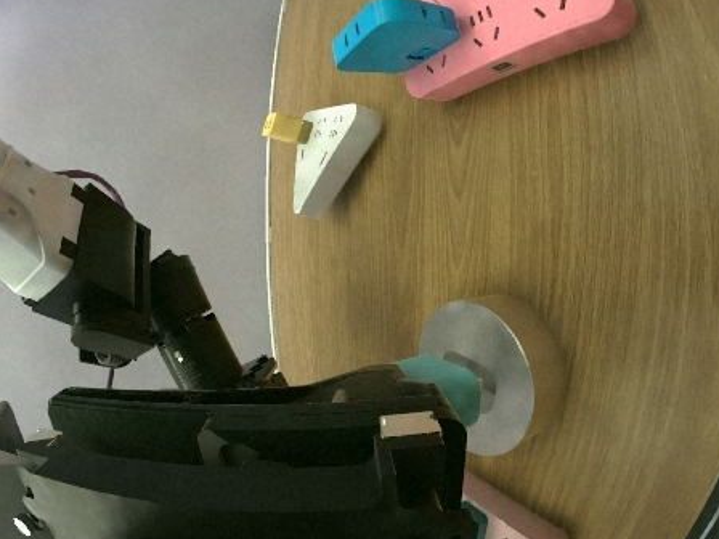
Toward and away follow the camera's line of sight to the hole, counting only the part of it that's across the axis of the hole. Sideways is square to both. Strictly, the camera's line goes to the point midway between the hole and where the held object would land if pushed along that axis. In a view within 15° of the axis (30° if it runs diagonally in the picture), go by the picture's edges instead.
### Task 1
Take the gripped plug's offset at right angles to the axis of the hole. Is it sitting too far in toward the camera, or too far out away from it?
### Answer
Too far in toward the camera
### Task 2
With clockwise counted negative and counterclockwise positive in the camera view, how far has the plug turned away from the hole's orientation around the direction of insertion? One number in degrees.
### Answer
+6°
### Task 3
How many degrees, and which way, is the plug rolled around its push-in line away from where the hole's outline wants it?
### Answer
6° counterclockwise.
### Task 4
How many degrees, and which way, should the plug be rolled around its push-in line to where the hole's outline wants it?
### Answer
6° clockwise.
